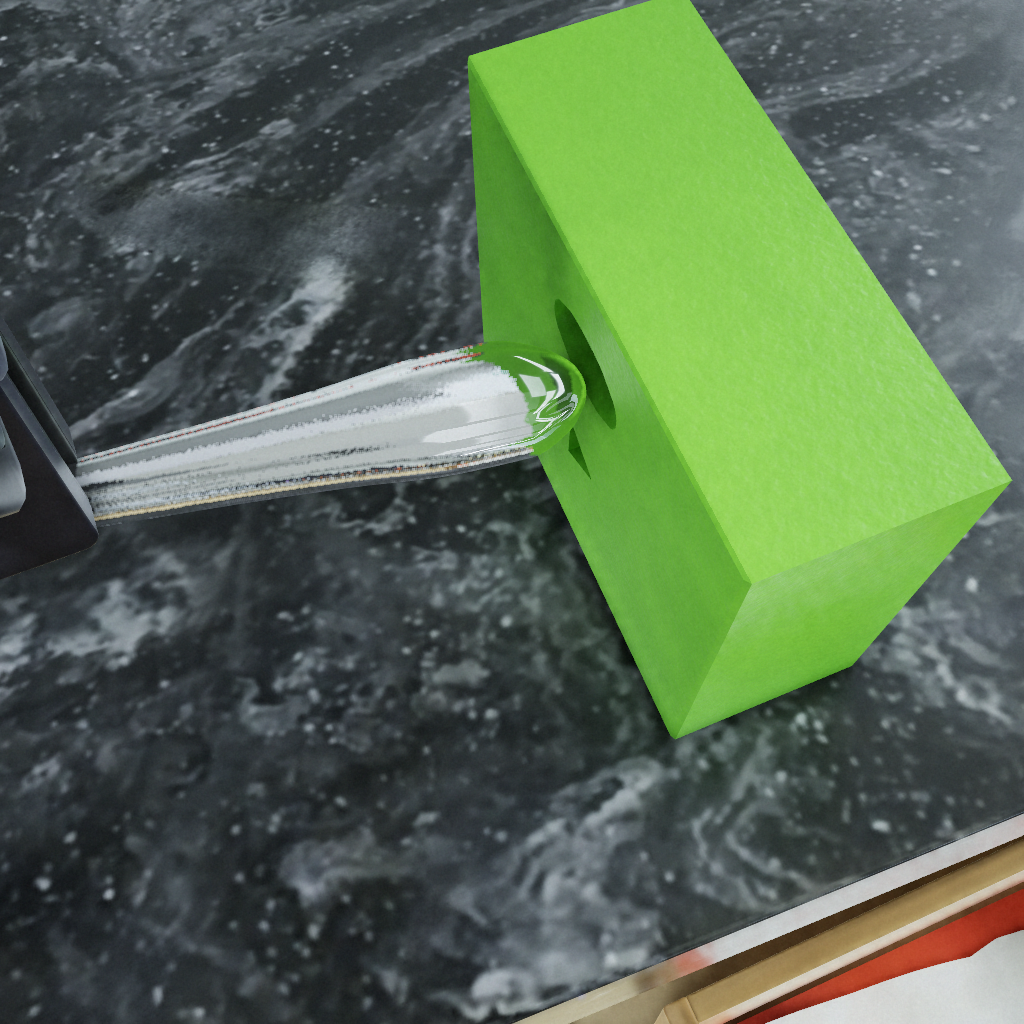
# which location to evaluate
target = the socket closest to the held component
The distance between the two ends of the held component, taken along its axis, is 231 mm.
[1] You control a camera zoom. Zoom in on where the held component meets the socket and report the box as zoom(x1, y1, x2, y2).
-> zoom(120, 150, 700, 730)
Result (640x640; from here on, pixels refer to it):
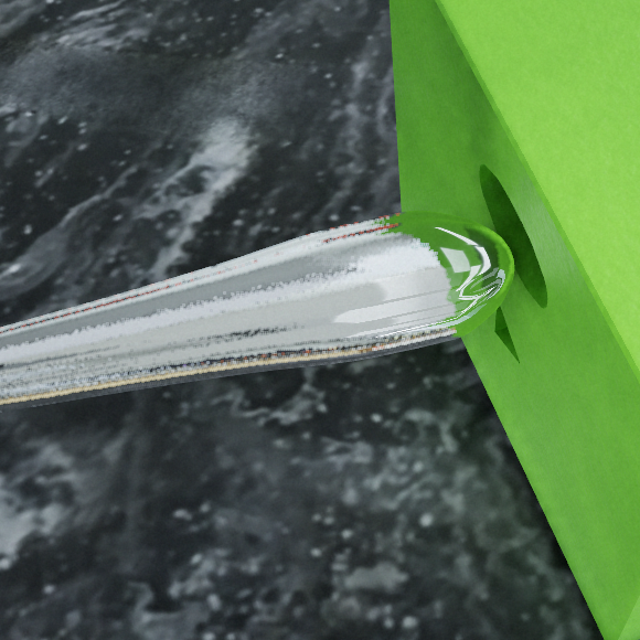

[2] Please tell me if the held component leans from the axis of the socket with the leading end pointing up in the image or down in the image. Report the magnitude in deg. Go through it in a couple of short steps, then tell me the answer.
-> Leading end at [510, 256]
50 mm back along its center line: [179, 336]
If it were straight, that would be at [186, 371]
The difference has a component of 35.5 px up in the image
At about 7.26 px/mm, that's 35.5 / 7.26 = 4.9 mm
Its rear end leans asin(4.9 / 50) = 6° that way, so its leading end points down in the image
Answer: down, 6°

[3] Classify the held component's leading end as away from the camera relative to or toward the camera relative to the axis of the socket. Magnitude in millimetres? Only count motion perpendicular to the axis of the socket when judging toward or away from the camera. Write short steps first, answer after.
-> Leading end at [510, 256], socket at [512, 235]
Gap along the axis ≈ 0.5 mm
Pushed straight in, it lands at [513, 255]
Its miss has a component of 5.9 px away from the camera
Scale that way ≈ 1.73 px/mm
Offset = 5.9 / 1.73 = 3.4 mm
Answer: away, 3.4 mm

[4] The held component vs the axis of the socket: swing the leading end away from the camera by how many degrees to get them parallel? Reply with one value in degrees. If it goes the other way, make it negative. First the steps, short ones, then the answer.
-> If it were straight, the held component would be seen about 76° from end-on
It's seen about 67° from end-on
Its rear end leans 76 - 67 = 9° toward the camera, so its leading end points away from the camera
Answer: -9
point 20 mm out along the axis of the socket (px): [384, 281]
